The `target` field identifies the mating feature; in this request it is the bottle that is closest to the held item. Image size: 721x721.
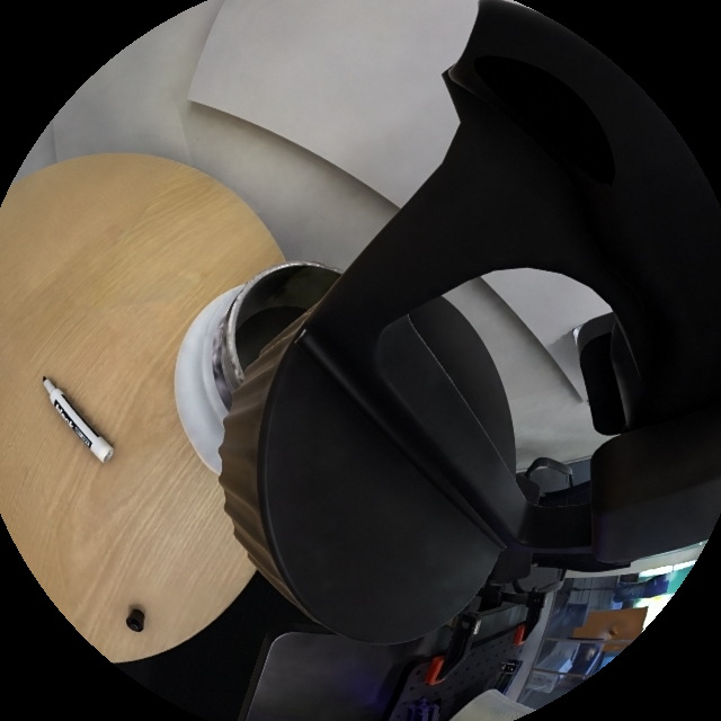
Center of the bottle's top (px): x=332, y=339
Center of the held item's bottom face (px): x=377, y=460
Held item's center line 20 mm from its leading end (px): x=454, y=457
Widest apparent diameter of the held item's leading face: 288 px
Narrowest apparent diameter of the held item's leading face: 238 px
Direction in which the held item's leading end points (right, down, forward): [-0.63, 0.27, 0.73]
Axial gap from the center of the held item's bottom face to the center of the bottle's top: 9 mm
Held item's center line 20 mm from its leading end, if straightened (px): x=445, y=450
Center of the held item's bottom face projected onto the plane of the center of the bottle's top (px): x=355, y=462
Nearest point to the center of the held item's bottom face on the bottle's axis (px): x=348, y=323
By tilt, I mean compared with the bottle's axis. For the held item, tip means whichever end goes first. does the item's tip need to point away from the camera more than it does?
yes
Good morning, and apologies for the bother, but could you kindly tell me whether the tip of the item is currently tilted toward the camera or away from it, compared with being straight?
Toward
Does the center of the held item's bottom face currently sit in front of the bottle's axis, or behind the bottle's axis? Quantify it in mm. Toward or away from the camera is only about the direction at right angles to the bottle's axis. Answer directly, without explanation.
11 mm in front
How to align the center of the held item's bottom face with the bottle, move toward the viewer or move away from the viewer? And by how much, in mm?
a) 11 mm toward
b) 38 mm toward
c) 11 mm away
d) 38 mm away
c
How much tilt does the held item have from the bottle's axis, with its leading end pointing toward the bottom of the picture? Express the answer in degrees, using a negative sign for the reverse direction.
-6.7
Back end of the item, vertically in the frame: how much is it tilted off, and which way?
6.7°, down
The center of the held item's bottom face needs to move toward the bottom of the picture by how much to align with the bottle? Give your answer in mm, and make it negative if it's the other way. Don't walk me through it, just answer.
-32
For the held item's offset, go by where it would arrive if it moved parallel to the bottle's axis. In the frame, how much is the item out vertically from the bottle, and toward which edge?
32 mm, toward the bottom edge
